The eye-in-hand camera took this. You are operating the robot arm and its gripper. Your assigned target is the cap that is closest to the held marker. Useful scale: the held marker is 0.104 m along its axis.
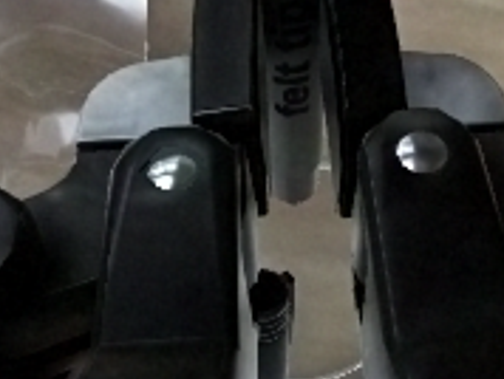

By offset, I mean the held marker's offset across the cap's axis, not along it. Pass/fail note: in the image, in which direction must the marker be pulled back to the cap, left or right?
Left
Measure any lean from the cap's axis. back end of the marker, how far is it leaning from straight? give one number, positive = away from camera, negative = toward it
-7°
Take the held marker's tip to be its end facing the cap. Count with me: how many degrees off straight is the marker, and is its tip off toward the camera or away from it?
7 degrees, away from the camera.
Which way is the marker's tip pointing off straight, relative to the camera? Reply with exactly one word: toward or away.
away
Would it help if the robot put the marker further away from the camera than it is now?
No
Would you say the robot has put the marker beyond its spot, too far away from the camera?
Yes
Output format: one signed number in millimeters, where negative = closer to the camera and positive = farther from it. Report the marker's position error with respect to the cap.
1.4
